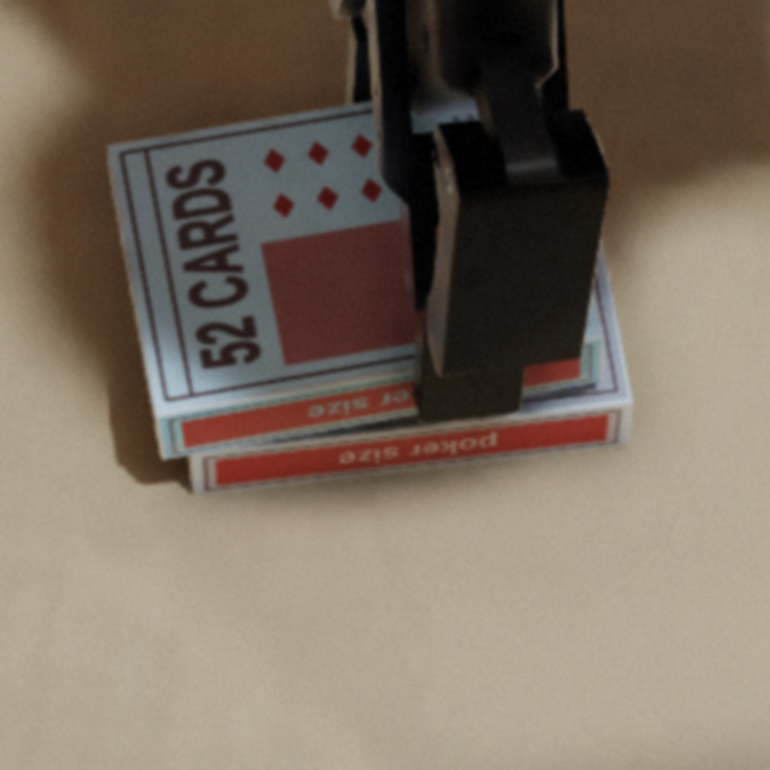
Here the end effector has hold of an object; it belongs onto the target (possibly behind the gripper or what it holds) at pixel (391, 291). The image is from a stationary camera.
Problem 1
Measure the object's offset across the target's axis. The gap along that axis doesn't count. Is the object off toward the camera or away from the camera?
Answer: toward the camera

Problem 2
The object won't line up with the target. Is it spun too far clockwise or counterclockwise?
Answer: It's spun 3° too far counterclockwise.

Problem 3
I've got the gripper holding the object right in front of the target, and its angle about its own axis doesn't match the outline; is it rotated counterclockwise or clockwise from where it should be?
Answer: It's rotated 3° counterclockwise from where it should be.

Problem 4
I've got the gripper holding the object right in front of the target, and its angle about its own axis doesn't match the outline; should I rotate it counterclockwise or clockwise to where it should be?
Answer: Rotate it 3° clockwise.

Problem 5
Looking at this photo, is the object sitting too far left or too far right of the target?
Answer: It's sitting too far left.

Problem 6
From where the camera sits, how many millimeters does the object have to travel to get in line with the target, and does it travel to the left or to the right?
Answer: 7.4 mm, to the right

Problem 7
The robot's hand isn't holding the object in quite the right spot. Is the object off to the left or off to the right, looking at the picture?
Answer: It's off to the left.

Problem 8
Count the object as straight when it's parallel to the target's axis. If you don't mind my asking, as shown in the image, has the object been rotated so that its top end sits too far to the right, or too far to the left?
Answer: Its top end sits 2° too far to the left.

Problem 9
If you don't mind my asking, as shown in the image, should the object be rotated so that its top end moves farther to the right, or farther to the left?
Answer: Its top end should move 2° farther to the right.
